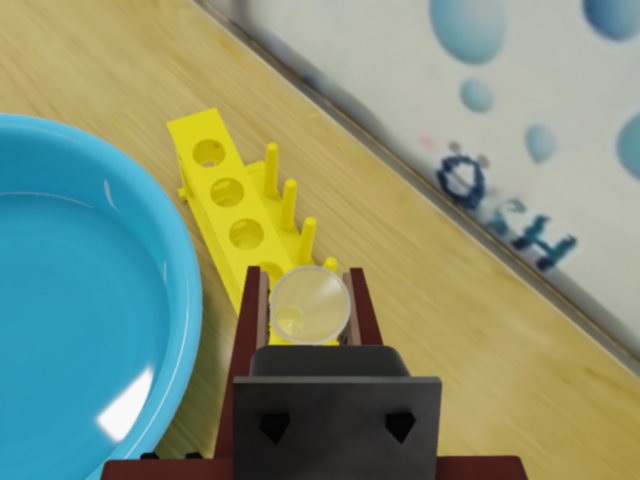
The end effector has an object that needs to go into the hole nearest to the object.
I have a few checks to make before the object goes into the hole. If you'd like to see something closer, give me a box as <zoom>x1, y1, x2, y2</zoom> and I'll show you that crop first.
<zoom>220, 240, 350, 370</zoom>
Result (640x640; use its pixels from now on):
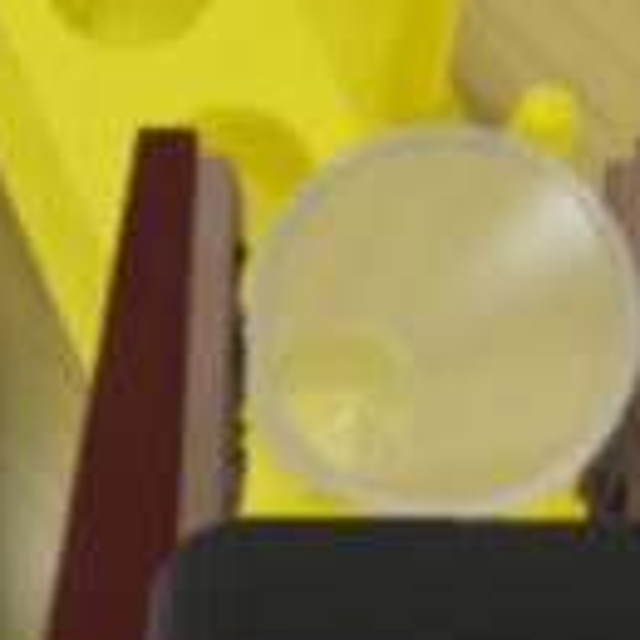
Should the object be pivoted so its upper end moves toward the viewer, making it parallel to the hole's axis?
No
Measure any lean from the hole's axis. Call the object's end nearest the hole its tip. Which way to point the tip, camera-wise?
Toward the camera.
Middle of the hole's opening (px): (338, 418)
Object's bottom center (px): (337, 406)
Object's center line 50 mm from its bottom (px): (350, 396)
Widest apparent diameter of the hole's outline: 183 px
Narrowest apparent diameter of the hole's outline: 176 px
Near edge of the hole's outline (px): (318, 506)
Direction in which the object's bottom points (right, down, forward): [-0.08, 0.16, 0.98]
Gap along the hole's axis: 5.3 mm
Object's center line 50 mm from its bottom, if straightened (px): (367, 268)
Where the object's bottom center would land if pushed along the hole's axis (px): (335, 418)
